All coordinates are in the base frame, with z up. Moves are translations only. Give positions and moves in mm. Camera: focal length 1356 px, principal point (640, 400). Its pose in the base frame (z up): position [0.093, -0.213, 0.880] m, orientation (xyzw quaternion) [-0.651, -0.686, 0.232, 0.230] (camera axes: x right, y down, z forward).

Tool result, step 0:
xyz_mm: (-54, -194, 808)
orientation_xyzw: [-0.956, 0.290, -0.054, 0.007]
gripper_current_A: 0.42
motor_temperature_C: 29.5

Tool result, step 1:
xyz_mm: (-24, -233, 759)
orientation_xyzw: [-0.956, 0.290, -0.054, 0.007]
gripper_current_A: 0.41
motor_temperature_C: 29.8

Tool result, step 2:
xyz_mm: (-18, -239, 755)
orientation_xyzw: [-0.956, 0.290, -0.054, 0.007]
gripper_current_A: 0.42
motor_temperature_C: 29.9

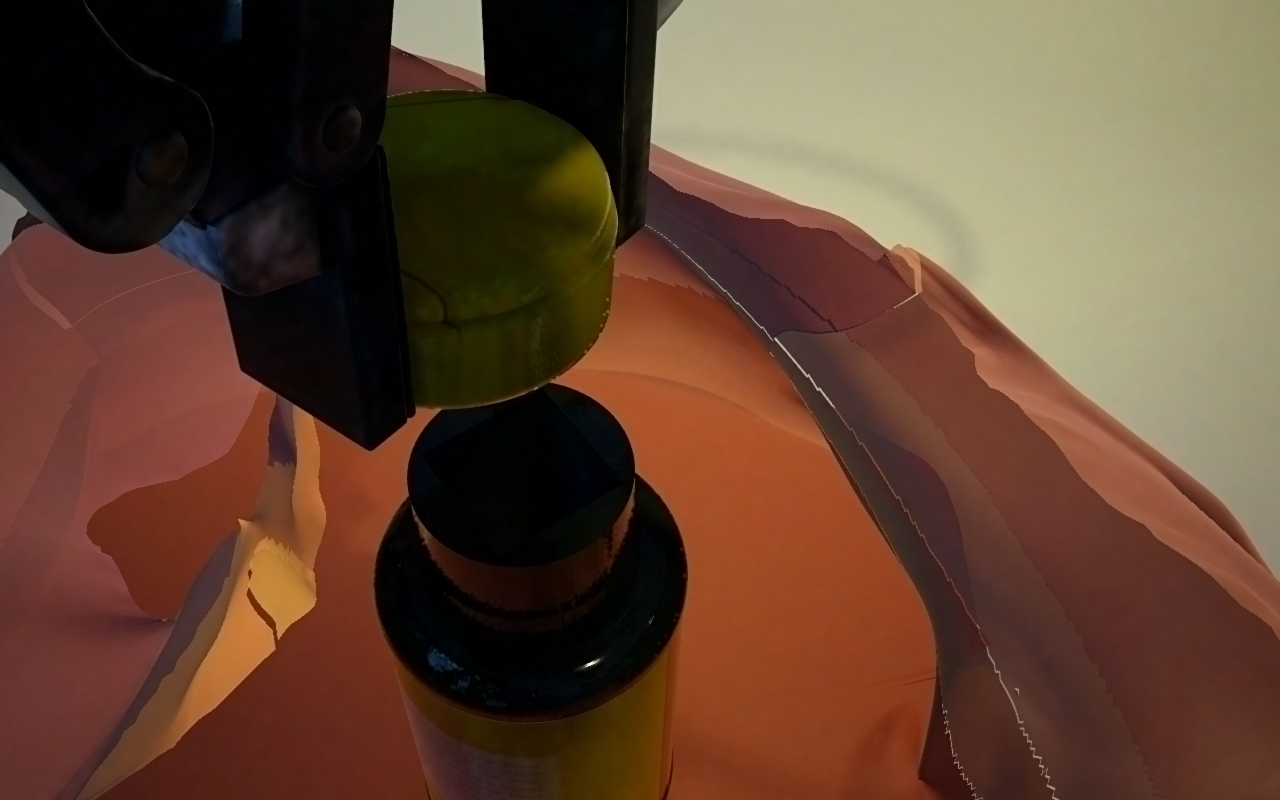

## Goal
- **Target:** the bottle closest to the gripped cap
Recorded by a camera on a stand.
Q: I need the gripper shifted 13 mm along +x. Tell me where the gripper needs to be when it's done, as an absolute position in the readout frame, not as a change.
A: (-5, -239, 755)
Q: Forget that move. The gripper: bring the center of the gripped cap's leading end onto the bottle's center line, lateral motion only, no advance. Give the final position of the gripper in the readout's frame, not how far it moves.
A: (-16, -232, 755)
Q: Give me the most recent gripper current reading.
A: 0.42 A
